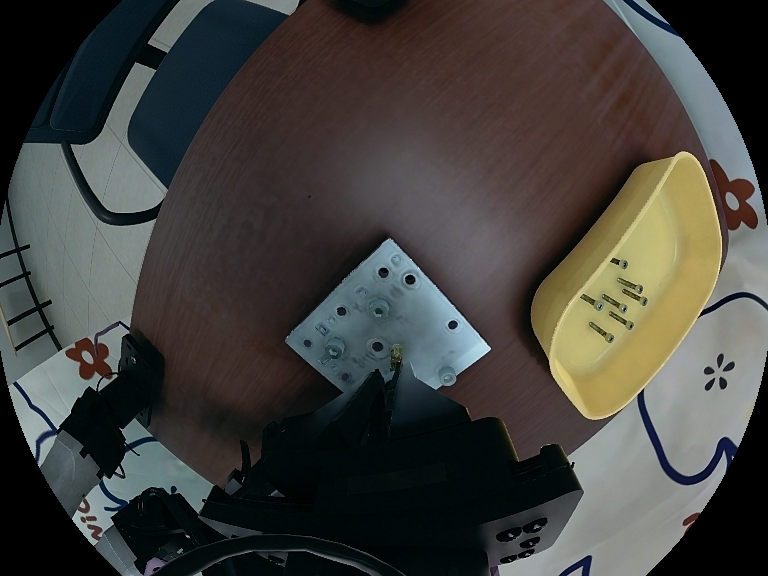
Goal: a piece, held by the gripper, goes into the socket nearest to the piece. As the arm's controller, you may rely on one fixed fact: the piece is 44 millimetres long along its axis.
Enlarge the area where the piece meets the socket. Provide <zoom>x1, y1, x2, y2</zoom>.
<zoom>340, 290, 440, 390</zoom>
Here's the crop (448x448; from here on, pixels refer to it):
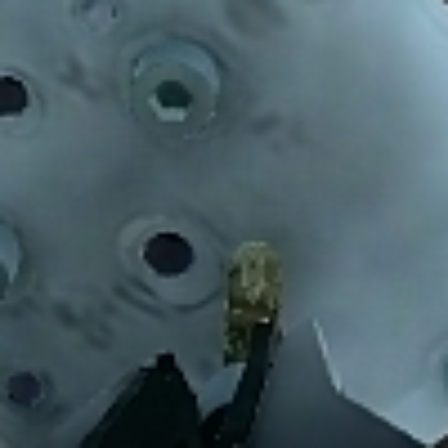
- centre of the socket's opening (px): (168,255)
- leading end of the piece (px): (254,260)
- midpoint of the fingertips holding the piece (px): (238,376)
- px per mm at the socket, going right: 6.3
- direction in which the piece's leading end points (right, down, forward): [0.05, -0.30, 0.95]
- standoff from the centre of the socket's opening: 9 mm
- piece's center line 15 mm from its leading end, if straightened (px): (251,315)
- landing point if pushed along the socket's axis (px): (255,230)
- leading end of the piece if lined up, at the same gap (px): (162,286)
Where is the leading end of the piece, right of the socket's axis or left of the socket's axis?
right
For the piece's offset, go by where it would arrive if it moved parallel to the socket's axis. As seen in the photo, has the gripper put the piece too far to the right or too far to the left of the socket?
It has put it too far to the right.
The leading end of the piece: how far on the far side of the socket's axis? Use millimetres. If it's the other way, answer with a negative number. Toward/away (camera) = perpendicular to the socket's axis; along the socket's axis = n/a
-6
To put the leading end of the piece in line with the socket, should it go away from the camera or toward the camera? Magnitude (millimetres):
away, 6 mm
